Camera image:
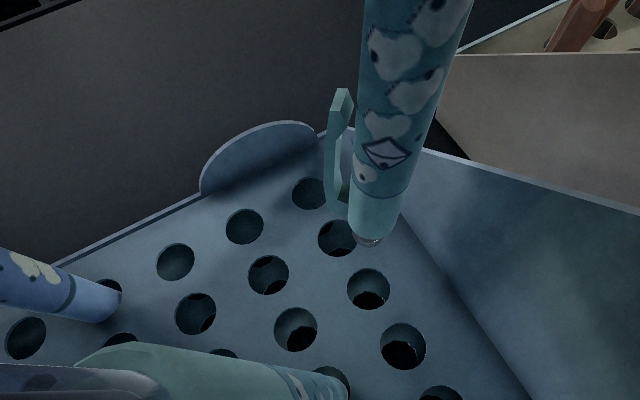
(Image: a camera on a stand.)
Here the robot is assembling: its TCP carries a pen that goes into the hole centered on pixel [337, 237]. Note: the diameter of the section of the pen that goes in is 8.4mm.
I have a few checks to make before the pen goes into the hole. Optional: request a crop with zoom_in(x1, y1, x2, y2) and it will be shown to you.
zoom_in(280, 170, 460, 350)
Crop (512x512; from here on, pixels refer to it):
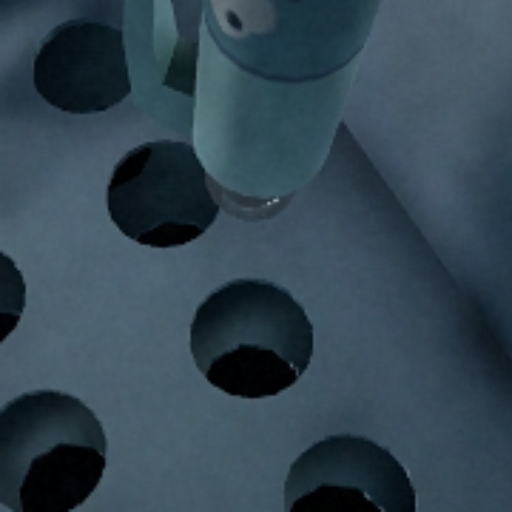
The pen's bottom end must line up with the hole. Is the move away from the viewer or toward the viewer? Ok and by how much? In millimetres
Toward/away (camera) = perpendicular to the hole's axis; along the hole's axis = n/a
4 mm away
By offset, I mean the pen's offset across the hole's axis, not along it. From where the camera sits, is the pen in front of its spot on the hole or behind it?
in front
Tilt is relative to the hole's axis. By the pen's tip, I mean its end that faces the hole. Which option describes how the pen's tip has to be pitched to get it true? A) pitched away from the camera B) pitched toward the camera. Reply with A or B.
B
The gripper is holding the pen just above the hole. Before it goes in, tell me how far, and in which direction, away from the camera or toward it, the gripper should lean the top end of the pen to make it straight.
6 degrees, away from the camera
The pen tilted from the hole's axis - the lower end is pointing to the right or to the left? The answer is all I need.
Left
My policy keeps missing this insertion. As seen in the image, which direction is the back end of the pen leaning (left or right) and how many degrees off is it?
Right, 3 degrees
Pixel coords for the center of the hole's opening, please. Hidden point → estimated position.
x=163, y=193
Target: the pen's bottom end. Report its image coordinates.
x=250, y=181
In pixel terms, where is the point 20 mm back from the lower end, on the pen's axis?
x=268, y=99
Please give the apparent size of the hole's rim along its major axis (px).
116
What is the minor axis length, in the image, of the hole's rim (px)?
106
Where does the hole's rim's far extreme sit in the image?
x=162, y=140
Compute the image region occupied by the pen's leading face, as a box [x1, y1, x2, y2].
[205, 138, 295, 226]
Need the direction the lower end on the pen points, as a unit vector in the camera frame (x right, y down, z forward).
[0.03, 0.38, 0.92]
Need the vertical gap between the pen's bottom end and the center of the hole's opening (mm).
12
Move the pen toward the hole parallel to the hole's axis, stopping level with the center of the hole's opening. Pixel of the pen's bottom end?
x=248, y=231
